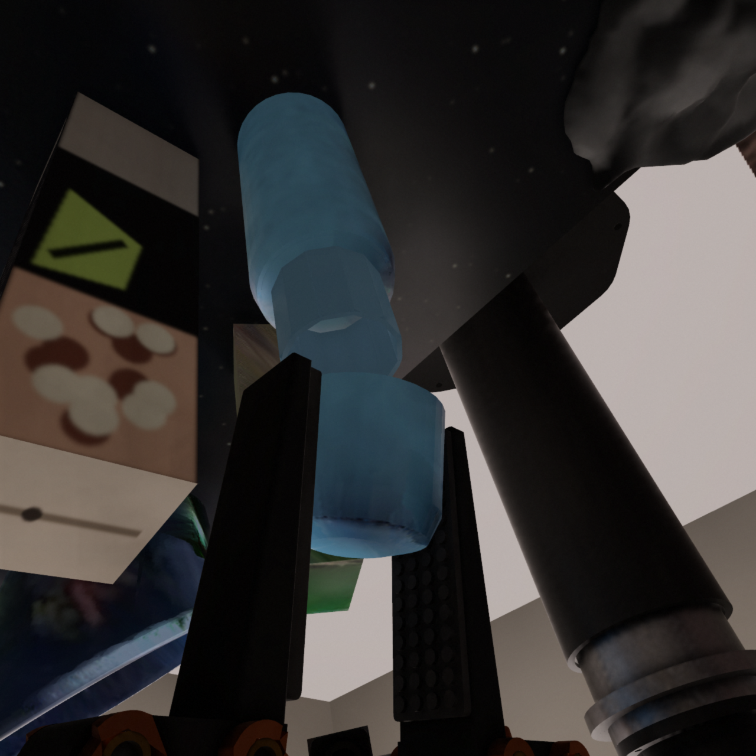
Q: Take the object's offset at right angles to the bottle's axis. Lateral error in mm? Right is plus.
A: 2.1 mm

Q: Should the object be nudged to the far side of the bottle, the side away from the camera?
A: Yes

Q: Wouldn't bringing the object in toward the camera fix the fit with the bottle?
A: No

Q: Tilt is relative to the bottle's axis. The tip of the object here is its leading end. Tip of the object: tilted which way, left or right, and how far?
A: 17.2° to the right

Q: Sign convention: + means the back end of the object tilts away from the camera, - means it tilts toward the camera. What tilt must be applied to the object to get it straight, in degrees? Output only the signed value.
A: -14.1
